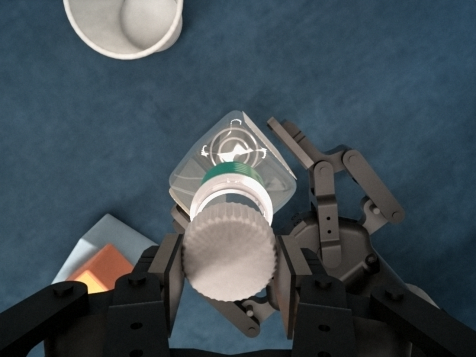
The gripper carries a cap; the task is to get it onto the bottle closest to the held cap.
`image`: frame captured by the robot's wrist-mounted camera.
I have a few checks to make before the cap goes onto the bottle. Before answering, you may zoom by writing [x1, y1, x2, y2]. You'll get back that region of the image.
[130, 160, 300, 330]
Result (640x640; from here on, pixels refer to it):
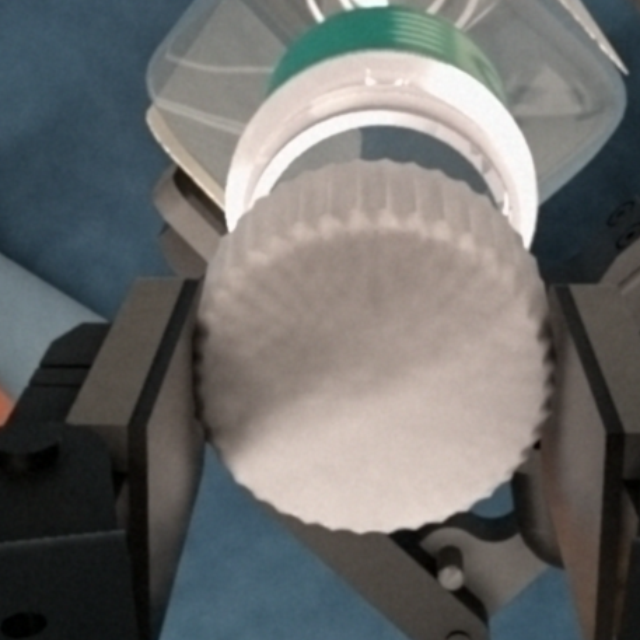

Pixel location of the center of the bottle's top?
(380, 242)

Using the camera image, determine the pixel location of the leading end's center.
(373, 315)

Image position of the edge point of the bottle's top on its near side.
(387, 109)

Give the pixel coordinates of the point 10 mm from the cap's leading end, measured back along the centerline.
(372, 363)

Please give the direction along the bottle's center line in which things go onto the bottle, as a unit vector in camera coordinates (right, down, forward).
[0.00, -0.22, 0.98]

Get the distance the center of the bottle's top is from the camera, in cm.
16.5 cm

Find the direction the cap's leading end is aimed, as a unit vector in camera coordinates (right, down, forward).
[-0.02, -0.32, 0.95]

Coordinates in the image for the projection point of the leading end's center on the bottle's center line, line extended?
(379, 267)

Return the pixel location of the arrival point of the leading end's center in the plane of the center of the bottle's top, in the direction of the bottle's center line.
(374, 288)

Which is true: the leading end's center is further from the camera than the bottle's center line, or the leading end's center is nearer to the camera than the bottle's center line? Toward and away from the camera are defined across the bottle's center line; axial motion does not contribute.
Further

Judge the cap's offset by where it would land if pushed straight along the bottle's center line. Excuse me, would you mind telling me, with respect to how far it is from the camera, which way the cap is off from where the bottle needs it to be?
Too far from the camera

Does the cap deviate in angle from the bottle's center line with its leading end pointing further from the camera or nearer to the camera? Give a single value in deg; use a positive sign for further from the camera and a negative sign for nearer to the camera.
-6

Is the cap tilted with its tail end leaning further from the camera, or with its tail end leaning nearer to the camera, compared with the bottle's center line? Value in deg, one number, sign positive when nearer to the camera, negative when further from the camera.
-6
